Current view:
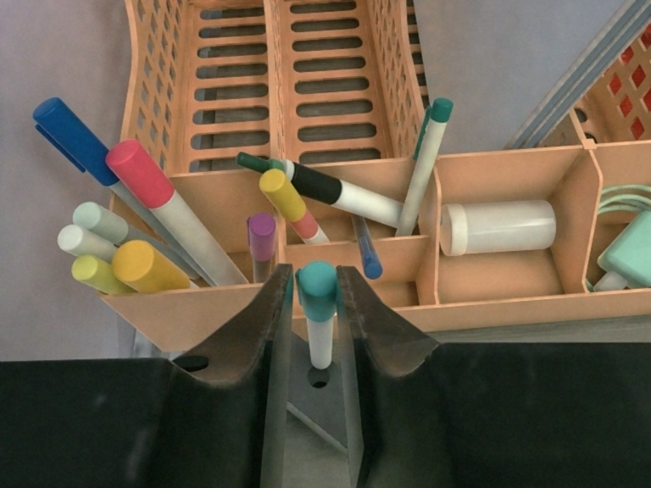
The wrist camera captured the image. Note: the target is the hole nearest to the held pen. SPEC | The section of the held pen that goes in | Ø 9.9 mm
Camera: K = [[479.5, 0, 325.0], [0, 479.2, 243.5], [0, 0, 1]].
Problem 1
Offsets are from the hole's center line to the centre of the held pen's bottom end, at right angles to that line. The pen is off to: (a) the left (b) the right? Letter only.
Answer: b
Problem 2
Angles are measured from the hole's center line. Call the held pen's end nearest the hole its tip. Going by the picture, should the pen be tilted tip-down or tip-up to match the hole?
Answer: tip-down
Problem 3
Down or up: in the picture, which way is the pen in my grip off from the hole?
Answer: up
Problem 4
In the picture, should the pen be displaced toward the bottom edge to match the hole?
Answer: Yes
